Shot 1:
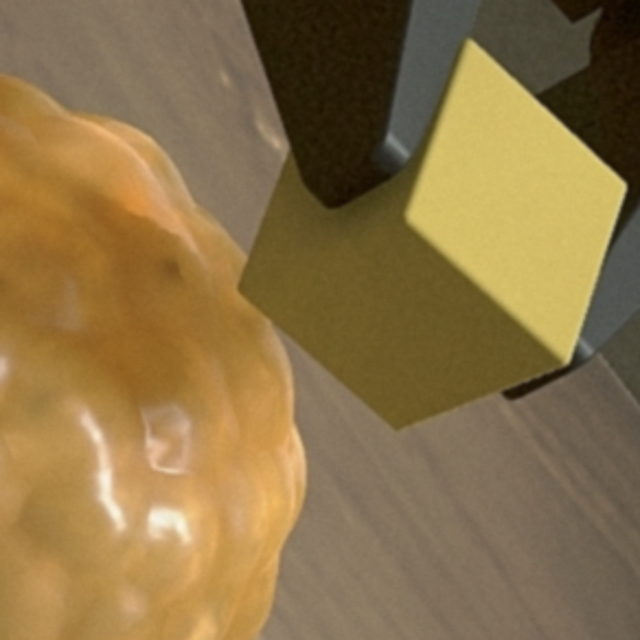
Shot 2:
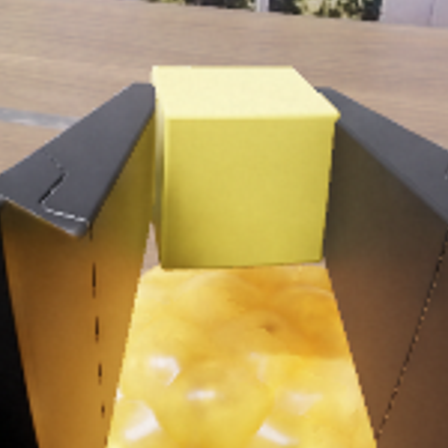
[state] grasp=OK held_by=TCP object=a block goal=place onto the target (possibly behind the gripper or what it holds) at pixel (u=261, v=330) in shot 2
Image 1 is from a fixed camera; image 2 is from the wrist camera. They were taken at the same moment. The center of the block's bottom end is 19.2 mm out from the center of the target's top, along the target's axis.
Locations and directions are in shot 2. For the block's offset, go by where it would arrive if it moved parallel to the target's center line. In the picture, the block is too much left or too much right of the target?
Too much left
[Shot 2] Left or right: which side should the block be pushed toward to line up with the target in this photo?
right
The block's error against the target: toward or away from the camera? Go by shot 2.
Away
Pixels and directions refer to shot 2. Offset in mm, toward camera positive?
-3.2 mm
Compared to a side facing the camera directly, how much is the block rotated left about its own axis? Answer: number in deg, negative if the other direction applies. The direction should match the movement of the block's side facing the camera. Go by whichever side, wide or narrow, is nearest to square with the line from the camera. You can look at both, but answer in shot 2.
-12
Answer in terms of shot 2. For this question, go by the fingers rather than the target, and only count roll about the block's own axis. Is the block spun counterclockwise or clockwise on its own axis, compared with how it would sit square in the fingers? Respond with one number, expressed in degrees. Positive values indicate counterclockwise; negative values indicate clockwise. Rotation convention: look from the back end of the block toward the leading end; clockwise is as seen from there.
6
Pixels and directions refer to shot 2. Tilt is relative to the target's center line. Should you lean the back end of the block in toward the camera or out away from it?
toward
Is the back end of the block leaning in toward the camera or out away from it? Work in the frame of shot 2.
away
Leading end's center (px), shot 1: (348, 273)
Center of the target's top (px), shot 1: (184, 275)
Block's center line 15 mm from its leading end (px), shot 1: (451, 229)
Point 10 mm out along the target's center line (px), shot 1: (252, 238)
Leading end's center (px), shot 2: (228, 230)
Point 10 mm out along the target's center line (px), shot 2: (266, 289)
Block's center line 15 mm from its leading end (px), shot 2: (234, 146)
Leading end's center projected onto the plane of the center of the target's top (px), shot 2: (221, 314)
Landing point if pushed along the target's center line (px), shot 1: (215, 344)
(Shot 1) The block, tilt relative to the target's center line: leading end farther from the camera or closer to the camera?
Farther
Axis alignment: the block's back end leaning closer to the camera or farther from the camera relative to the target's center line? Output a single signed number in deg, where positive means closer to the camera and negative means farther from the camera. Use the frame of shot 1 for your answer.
7
